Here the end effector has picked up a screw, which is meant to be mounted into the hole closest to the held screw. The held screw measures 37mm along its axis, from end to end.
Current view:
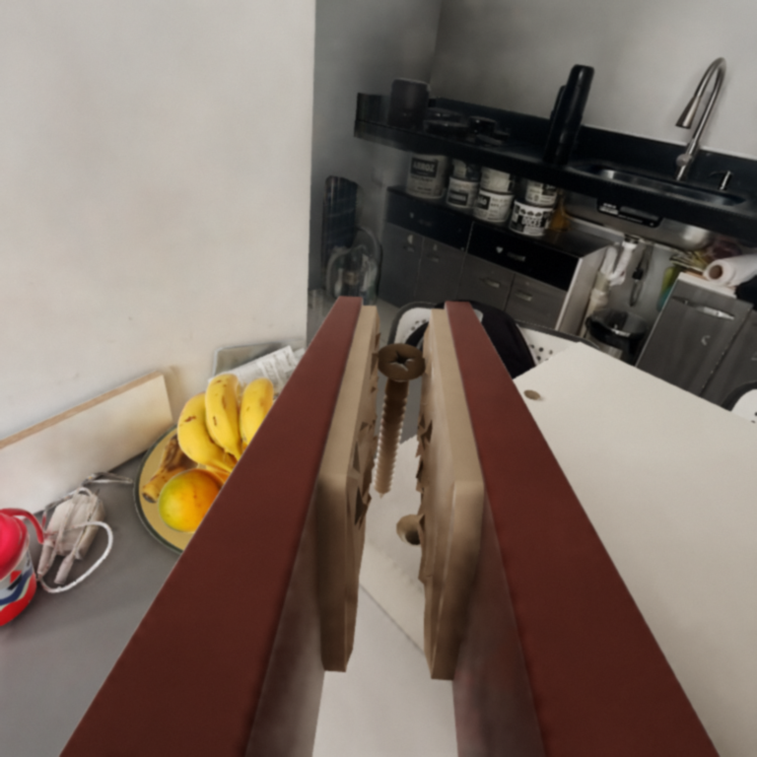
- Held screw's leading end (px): (380, 498)
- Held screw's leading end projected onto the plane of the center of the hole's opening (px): (378, 511)
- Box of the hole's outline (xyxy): [399, 516, 432, 544]
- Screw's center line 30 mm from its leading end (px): (396, 392)

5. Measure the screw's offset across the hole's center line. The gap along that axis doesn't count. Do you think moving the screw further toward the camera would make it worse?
No

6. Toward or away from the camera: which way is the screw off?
Away from the camera

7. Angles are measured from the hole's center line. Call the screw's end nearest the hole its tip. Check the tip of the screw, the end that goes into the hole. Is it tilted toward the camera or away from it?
Away from it

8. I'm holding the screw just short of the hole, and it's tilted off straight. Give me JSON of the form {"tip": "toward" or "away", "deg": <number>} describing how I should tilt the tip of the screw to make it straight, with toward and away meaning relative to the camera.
{"tip": "toward", "deg": 11}
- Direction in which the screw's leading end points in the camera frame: [-0.08, 0.71, 0.70]
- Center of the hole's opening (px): (416, 530)
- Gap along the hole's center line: 3.7 mm
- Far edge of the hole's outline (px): (418, 516)

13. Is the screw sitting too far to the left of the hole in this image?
Yes
